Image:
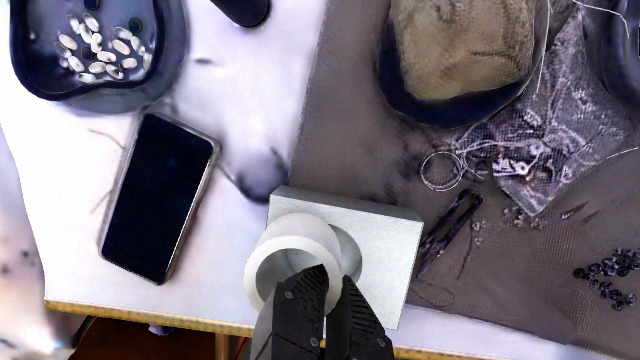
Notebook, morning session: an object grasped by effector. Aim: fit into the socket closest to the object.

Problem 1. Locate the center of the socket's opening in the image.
(320, 262)
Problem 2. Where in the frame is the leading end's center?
(299, 251)
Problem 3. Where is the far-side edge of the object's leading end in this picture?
(289, 286)
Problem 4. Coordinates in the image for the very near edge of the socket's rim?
(332, 224)
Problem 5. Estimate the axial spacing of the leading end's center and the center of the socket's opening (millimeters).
7 mm
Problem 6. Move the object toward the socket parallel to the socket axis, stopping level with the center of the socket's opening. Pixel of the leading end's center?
(301, 247)
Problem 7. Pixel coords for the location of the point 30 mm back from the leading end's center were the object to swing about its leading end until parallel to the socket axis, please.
(292, 269)
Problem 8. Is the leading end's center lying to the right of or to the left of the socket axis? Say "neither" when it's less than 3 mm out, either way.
Left
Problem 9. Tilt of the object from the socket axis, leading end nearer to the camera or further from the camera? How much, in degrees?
0.0 deg
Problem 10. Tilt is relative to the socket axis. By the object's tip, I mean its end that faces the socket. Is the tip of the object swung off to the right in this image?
No.
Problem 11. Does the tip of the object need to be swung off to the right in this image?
Yes.
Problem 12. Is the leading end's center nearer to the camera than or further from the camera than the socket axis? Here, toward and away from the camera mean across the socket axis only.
Nearer
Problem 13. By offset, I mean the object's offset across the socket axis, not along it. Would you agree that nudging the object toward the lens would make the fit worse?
Yes
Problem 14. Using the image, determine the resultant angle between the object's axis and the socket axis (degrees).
3.8 deg
